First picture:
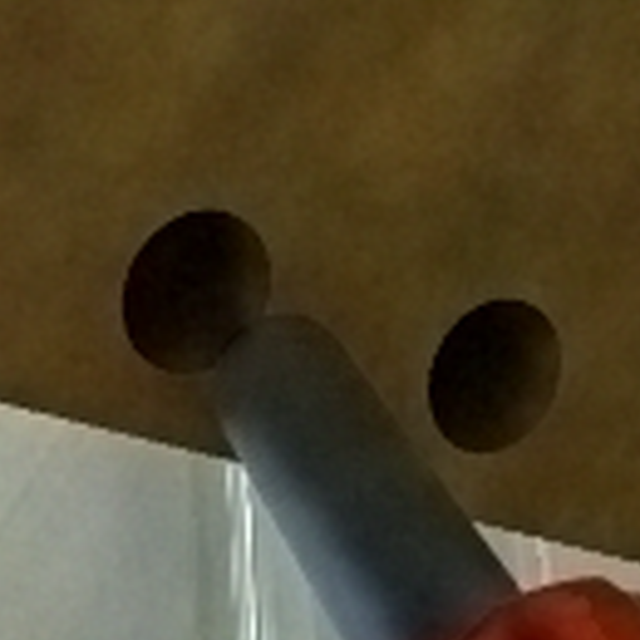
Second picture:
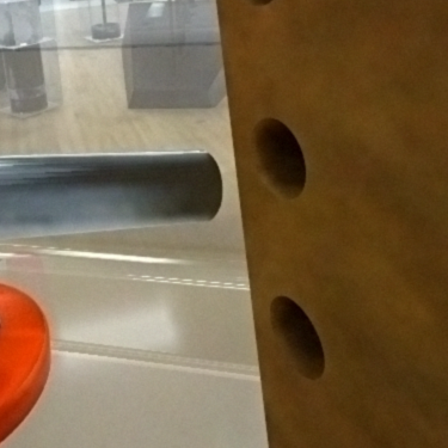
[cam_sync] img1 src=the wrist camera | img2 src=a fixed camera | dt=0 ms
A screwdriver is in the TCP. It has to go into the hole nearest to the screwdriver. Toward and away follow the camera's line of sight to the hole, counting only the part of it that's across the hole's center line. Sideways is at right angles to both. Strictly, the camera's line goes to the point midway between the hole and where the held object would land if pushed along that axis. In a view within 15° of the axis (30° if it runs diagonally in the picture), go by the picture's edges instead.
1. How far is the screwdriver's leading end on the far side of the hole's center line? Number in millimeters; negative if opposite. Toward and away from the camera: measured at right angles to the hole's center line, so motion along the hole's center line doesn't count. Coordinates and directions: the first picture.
1.7
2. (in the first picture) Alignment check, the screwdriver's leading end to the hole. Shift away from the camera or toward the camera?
toward
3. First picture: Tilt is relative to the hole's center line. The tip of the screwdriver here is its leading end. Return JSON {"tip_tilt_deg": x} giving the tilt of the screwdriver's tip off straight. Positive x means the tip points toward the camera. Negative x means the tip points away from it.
{"tip_tilt_deg": -9.4}
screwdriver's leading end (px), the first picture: [278, 381]
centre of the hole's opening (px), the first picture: [197, 291]
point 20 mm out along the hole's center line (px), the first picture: [326, 414]
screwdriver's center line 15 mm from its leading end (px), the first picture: [344, 483]
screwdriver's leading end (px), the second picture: [206, 185]
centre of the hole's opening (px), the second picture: [276, 158]
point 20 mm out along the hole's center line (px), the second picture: [157, 193]
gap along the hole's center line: 11.7 mm
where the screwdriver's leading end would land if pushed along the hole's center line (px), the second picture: [272, 165]
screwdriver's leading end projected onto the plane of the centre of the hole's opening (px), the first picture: [206, 311]
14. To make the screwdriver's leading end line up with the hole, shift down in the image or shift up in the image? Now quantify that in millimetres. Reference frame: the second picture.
up, 0.8 mm
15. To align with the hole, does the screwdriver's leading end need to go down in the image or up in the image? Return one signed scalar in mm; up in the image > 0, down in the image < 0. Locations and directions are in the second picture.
0.8
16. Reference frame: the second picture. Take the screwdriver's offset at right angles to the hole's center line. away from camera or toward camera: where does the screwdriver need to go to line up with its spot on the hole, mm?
toward camera, 1.7 mm
